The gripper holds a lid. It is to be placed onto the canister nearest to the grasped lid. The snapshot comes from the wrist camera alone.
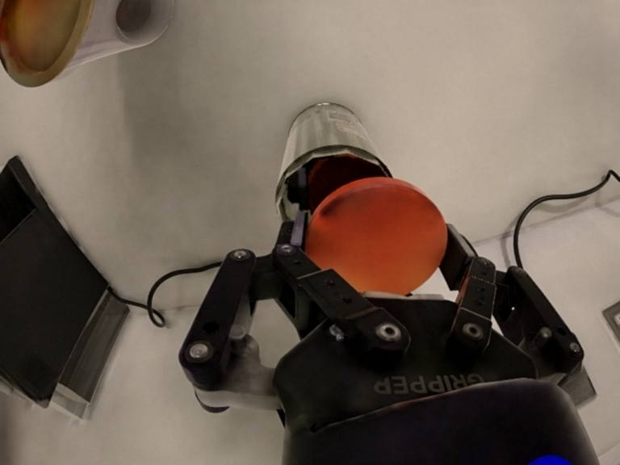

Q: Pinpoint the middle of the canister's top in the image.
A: (337, 211)

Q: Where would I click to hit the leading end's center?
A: (375, 241)

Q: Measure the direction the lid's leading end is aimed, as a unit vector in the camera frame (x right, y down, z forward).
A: [0.05, -0.55, 0.84]

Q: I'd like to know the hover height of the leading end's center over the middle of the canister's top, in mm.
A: 16.2 mm

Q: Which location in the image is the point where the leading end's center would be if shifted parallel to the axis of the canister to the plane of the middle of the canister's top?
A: (370, 224)

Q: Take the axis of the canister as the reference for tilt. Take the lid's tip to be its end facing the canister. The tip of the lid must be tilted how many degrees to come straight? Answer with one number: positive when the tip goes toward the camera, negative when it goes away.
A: +4°

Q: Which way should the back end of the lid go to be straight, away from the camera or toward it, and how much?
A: Away from the camera, 4 degrees.

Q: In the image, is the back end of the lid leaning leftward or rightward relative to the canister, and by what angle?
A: Leftward, 2°

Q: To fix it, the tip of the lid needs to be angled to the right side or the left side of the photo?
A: It needs to be angled to the left side.

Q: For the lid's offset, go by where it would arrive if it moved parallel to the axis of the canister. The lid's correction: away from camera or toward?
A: Toward the camera.

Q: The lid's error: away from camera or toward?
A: Away from the camera.
